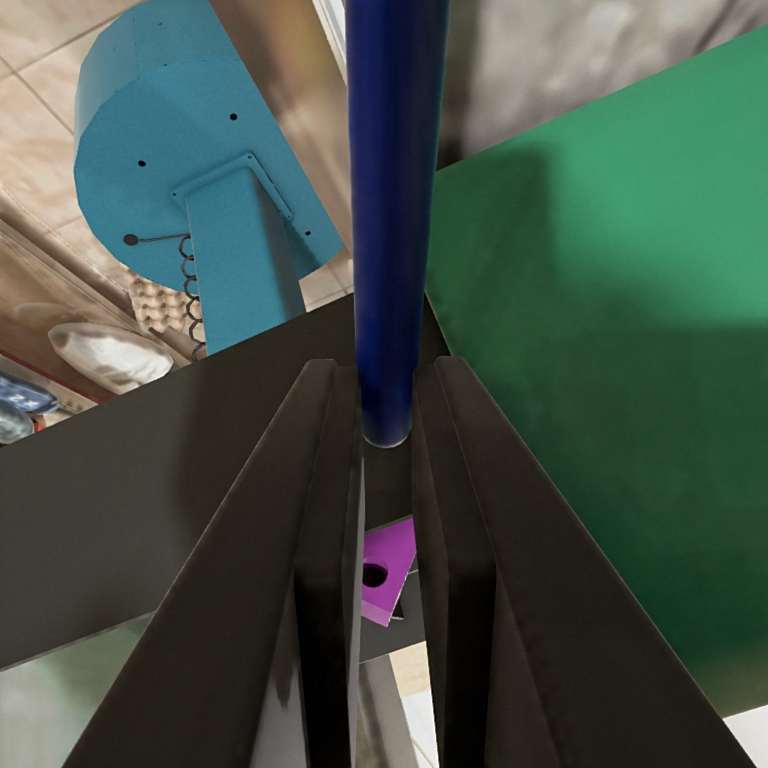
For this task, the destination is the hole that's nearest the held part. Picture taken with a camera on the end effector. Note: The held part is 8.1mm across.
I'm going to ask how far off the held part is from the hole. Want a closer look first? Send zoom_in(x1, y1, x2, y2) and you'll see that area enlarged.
zoom_in(150, 280, 610, 740)
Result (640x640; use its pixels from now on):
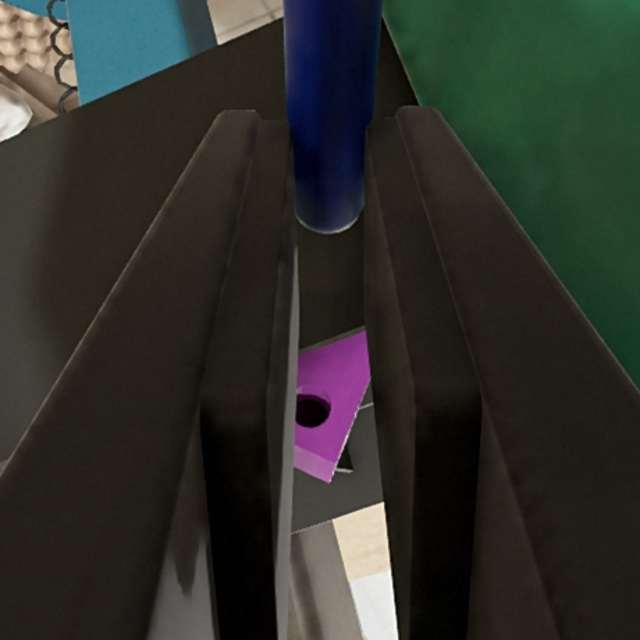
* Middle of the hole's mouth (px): (310, 405)
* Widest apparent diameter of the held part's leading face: 68 px
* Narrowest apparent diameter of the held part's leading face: 55 px

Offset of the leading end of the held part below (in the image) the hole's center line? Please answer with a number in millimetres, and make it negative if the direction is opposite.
+4.2

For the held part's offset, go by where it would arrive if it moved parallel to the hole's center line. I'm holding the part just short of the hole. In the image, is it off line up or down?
down
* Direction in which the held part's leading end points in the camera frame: [-0.02, 0.66, 0.75]
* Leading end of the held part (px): (326, 211)
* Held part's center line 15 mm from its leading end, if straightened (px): (333, 141)
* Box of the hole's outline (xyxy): [288, 384, 331, 427]
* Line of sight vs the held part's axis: 36°
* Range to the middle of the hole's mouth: 19.6 cm
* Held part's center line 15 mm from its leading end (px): (329, 119)

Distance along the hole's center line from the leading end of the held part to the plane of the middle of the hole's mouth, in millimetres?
Hard to tell from nearly end-on: about 114 to 134 mm. A side view would help.

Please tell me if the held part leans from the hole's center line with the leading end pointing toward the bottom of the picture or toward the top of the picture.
Down

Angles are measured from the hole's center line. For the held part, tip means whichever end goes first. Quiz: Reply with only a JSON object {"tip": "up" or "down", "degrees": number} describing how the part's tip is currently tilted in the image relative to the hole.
{"tip": "down", "degrees": 10}
